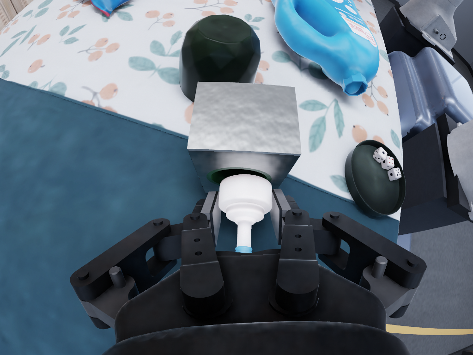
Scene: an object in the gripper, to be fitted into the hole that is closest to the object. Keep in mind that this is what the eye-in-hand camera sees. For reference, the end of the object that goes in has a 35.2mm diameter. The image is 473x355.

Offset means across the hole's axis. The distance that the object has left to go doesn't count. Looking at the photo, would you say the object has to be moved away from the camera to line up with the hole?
No
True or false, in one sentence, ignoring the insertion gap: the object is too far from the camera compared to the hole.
True, it is too far from the camera.
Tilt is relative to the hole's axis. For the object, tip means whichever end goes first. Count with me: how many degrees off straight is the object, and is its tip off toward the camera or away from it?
10.9 degrees, away from the camera.
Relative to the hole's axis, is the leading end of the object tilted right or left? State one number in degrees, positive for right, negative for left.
-0.1
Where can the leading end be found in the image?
(245, 187)
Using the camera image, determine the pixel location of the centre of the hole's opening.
(238, 179)
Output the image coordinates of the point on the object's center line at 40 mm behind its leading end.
(244, 245)
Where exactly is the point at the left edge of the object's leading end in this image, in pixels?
(219, 186)
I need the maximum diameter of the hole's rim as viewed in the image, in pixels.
56 px
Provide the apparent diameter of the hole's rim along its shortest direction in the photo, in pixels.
18 px
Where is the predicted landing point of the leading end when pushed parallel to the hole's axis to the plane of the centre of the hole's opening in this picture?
(245, 181)
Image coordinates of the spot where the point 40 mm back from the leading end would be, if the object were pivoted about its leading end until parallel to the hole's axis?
(243, 246)
